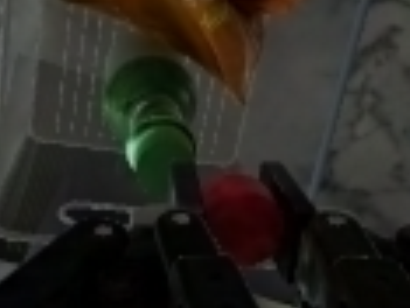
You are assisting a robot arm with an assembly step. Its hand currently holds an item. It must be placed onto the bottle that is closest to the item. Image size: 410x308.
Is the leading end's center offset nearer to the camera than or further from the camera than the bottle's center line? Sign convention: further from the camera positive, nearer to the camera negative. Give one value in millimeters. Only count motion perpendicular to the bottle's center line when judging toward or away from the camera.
7.3
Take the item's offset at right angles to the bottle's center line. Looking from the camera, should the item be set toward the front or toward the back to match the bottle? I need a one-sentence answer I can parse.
It should be set toward the front.
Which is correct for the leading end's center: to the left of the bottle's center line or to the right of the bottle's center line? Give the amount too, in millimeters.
right, 15.4 mm
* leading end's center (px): x=232, y=210
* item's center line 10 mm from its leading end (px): x=239, y=227
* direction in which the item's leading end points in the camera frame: [-0.06, -0.33, 0.94]
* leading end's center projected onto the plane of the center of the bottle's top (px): x=215, y=174
